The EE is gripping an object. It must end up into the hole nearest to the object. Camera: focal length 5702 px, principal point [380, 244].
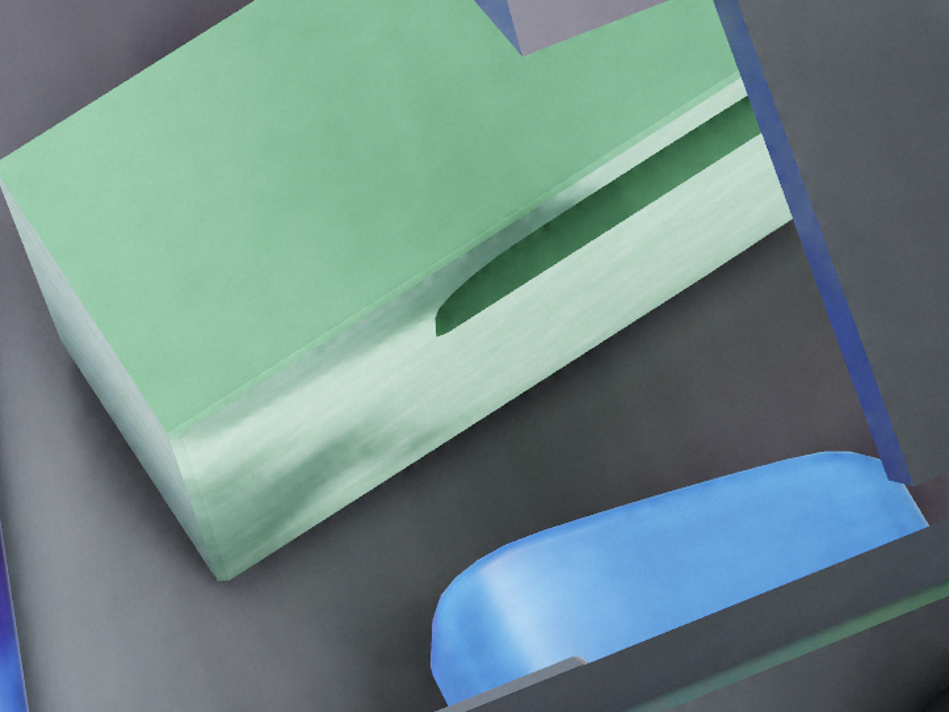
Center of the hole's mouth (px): [647, 182]
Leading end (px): [657, 530]
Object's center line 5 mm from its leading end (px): [681, 573]
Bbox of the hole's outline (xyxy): [435, 45, 857, 337]
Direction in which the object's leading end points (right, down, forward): [-0.36, -0.67, 0.64]
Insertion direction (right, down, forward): [-0.54, -0.81, 0.24]
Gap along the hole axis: 27.9 mm
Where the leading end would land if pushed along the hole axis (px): [475, 261]
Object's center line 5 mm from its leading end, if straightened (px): [690, 580]
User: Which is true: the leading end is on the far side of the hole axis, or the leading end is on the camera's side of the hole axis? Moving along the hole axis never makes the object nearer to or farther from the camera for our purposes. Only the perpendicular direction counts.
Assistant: Camera's side
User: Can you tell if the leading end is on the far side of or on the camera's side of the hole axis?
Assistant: Camera's side
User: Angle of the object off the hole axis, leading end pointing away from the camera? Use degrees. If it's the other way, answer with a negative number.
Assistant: 26
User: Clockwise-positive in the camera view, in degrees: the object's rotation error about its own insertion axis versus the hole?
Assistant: 16°
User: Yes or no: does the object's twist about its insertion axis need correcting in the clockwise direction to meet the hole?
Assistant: No
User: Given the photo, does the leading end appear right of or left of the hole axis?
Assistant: Left
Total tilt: 27°
